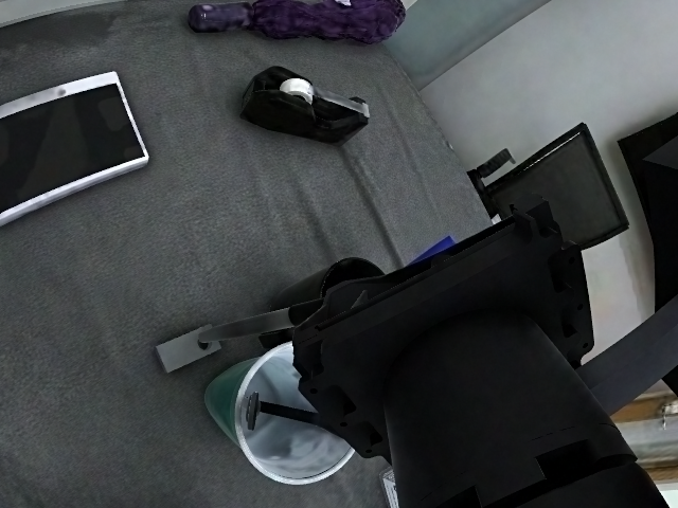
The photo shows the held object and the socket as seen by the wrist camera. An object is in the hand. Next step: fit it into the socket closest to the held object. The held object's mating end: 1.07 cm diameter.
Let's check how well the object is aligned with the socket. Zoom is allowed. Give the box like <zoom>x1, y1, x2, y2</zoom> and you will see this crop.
<zoom>130, 270, 240, 380</zoom>
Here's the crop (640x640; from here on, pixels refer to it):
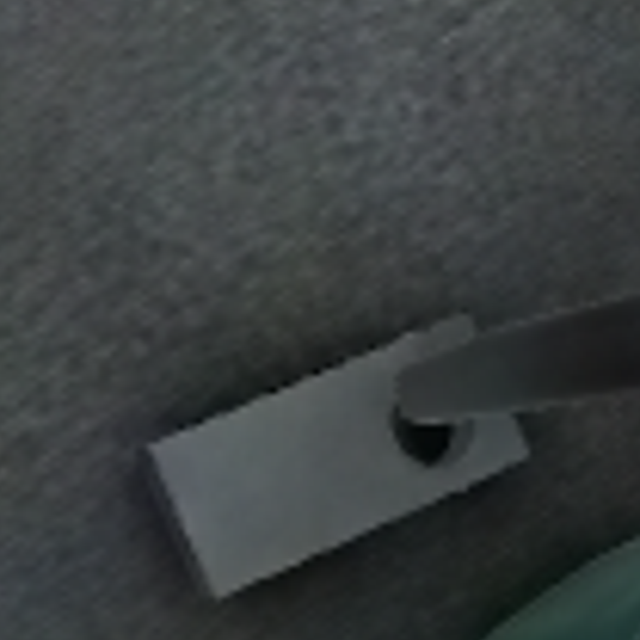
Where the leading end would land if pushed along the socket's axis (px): (399, 398)
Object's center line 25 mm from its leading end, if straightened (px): (458, 383)
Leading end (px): (415, 394)
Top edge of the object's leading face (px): (415, 363)
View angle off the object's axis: 35 degrees
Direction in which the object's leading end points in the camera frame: [-0.81, 0.31, 0.50]
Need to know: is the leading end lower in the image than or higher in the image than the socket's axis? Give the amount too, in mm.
2.8 mm higher
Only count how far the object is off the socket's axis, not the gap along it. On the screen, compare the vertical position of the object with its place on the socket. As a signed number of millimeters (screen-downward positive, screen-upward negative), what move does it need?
+2.8 mm
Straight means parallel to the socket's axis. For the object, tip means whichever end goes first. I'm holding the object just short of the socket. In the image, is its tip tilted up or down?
Down
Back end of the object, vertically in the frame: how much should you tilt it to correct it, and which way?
7°, down
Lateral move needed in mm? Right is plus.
5.5 mm
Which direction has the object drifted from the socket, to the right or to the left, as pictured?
It has drifted to the left.
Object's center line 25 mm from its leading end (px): (515, 367)
